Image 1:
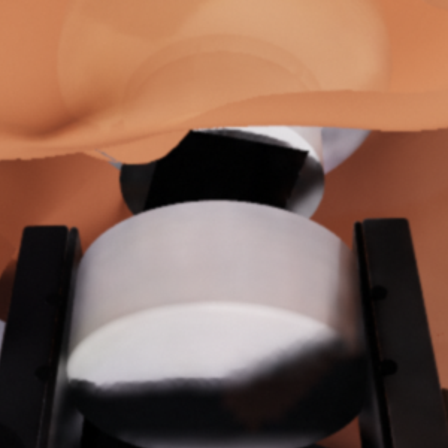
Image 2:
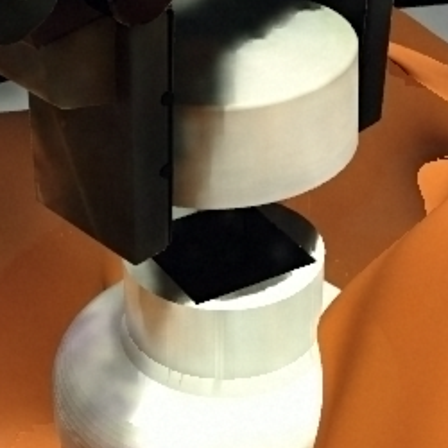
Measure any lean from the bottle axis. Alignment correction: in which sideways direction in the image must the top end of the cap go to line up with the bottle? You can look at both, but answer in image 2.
Right
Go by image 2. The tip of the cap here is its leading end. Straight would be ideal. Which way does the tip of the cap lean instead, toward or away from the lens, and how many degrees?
Toward the lens, 2°
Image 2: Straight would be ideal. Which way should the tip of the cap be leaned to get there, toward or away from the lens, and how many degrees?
Away from the lens, 2°
